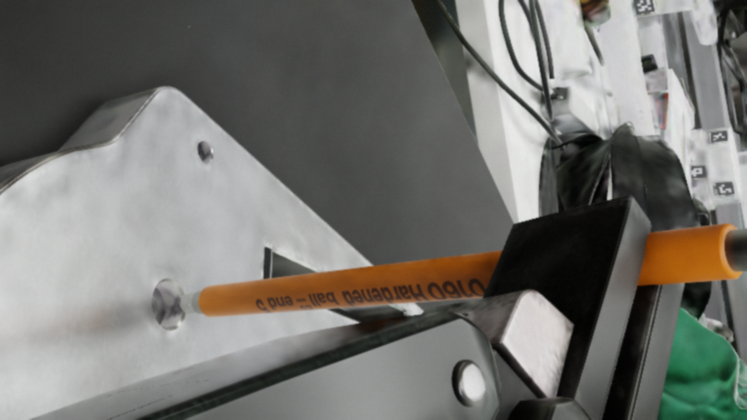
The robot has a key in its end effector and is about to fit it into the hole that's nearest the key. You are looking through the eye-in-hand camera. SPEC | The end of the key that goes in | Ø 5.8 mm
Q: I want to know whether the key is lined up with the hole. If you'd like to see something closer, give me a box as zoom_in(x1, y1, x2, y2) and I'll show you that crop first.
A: zoom_in(140, 220, 340, 420)
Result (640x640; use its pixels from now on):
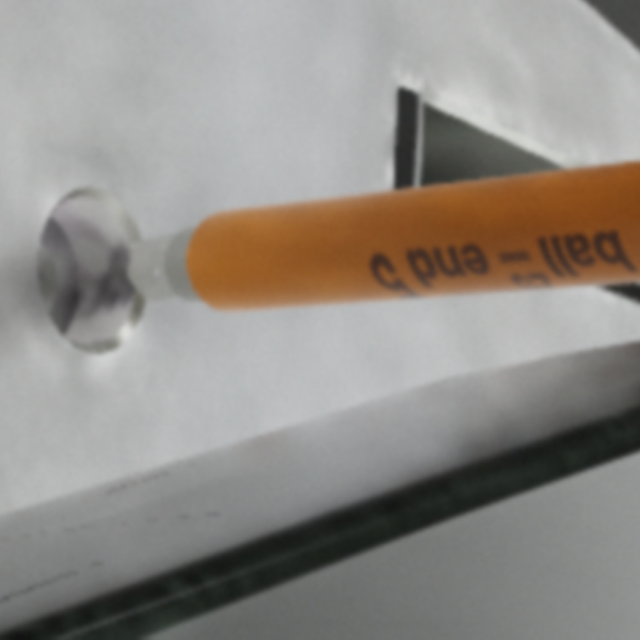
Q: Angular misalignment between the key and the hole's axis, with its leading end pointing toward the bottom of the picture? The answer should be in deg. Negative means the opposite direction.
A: -1
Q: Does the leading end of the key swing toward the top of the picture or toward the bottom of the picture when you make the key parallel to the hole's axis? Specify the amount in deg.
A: down, 1 deg
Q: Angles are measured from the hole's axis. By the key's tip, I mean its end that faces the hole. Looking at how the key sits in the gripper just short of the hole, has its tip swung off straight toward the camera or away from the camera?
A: Its tip has swung 20° away from the camera.
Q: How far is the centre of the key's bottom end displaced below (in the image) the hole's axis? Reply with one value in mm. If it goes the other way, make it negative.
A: 0.5
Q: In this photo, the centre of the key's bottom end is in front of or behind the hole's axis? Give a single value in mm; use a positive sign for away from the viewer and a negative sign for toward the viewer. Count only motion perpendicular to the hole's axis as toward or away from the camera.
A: 0.5
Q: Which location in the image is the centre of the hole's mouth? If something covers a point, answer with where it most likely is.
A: (94, 270)
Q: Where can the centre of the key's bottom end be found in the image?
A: (149, 269)
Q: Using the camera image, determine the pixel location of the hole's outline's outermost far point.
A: (142, 263)
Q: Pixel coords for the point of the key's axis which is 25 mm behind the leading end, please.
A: (332, 250)
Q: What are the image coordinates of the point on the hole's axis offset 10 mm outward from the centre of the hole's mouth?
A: (195, 256)
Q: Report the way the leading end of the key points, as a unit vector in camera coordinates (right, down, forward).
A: [-0.68, 0.13, 0.72]
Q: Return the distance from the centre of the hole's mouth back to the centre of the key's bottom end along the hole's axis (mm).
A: 5.0 mm
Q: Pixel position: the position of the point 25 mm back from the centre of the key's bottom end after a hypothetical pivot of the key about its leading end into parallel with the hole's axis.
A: (415, 232)
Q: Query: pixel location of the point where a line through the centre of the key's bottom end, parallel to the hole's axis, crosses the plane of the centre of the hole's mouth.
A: (99, 275)
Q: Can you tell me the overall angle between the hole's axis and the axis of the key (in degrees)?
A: 20 deg
